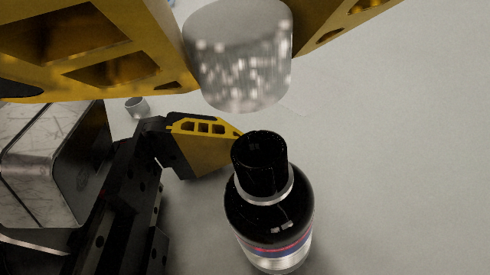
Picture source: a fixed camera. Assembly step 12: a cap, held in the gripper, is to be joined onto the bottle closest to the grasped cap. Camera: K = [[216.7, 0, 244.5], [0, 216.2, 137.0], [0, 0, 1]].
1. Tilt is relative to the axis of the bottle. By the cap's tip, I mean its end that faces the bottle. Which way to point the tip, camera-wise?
Toward the camera.
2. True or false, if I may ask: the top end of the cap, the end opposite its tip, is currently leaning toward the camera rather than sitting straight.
True
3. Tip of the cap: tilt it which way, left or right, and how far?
2° to the right
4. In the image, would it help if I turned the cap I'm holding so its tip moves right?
Yes
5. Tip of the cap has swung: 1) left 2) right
1
